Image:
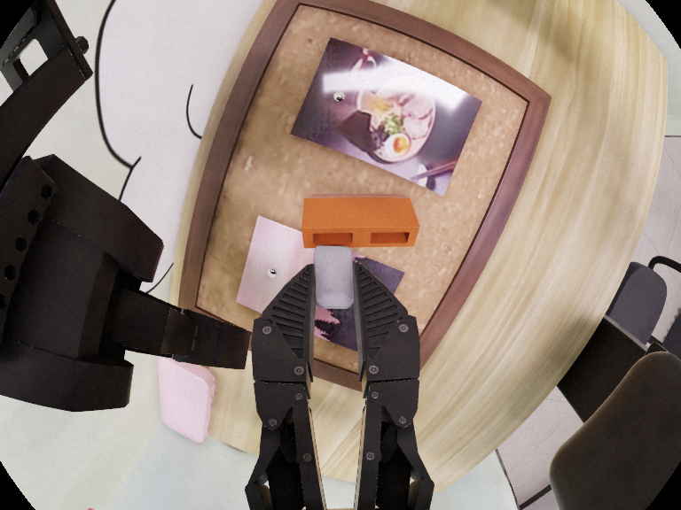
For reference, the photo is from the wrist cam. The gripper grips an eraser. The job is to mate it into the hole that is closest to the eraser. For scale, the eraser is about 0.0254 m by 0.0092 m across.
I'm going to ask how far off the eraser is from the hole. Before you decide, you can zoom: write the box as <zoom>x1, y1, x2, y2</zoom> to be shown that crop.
<zoom>260, 200, 400, 340</zoom>
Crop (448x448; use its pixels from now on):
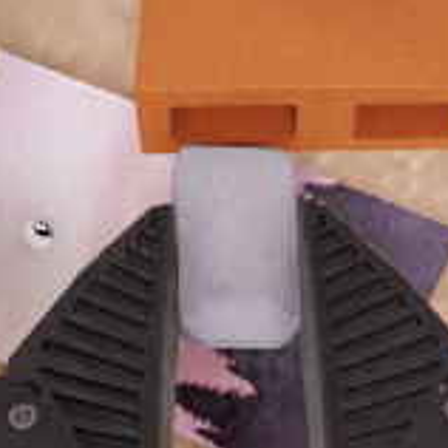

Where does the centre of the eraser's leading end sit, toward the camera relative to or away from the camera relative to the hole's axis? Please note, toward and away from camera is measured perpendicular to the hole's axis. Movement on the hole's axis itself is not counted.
away

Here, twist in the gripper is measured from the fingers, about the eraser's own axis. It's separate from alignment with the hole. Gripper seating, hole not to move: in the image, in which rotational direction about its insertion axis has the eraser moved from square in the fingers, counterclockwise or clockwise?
Clockwise

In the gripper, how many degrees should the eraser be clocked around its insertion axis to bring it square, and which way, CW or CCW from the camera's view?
8° CCW

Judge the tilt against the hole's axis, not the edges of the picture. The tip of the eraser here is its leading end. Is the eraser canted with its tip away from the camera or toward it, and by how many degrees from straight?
Tip toward the camera, 8°

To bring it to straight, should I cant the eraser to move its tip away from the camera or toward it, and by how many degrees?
Tip away from the camera, 8°

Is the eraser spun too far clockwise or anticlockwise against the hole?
clockwise

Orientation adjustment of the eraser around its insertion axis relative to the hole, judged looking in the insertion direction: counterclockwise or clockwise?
counterclockwise

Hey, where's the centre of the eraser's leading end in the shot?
[231, 156]

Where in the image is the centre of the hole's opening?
[233, 123]

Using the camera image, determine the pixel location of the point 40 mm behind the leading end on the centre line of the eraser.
[239, 328]

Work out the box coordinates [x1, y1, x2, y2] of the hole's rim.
[168, 104, 297, 142]

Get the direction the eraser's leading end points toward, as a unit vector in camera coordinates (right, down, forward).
[-0.05, -0.84, 0.54]

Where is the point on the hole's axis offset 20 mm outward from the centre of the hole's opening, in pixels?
[234, 196]

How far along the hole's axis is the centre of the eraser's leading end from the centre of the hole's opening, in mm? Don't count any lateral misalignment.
4.1 mm

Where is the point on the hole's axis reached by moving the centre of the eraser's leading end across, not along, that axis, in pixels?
[233, 137]

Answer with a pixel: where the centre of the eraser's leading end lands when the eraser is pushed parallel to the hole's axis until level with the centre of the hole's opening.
[231, 143]
